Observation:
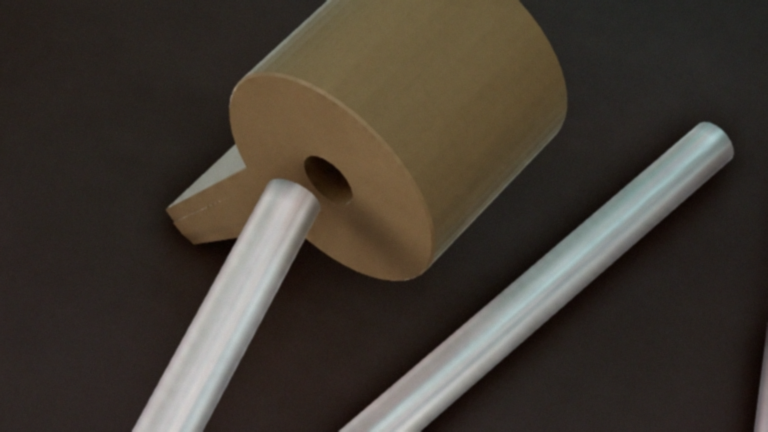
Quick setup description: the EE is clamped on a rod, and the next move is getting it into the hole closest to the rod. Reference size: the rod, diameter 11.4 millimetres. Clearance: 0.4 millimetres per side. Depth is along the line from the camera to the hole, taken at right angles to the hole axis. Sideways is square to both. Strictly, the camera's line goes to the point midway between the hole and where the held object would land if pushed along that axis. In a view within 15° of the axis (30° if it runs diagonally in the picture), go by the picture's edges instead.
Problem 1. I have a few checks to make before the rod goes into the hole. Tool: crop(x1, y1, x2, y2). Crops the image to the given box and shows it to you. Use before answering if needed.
crop(140, 80, 410, 350)
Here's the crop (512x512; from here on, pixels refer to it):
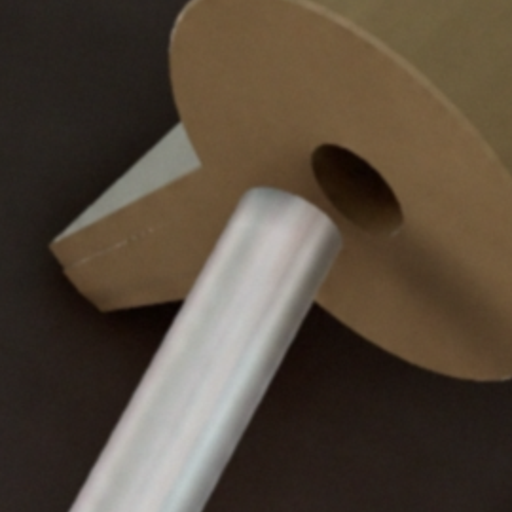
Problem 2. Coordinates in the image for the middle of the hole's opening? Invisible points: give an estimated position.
x=357, y=190
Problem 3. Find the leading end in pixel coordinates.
x=292, y=221
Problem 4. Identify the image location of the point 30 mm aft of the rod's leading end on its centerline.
x=164, y=457
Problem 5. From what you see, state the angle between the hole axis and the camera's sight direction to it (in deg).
62 degrees
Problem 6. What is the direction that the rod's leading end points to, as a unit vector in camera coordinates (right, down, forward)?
[0.41, -0.79, 0.46]
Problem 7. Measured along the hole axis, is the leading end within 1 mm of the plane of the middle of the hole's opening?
no
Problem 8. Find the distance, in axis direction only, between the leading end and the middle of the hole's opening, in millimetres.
7.2 mm
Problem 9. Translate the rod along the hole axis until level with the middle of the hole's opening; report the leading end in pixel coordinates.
x=336, y=178
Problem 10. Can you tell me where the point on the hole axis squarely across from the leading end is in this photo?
x=312, y=233
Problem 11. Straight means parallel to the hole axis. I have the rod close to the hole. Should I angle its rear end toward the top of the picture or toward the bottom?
Top
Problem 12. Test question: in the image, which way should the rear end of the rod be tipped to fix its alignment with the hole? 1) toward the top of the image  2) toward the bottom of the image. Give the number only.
1
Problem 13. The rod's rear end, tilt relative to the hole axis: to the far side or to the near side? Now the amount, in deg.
near side, 1 degree
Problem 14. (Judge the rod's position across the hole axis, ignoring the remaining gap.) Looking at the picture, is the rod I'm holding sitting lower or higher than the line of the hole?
higher
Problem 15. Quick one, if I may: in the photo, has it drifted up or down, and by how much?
Up, 2.4 mm
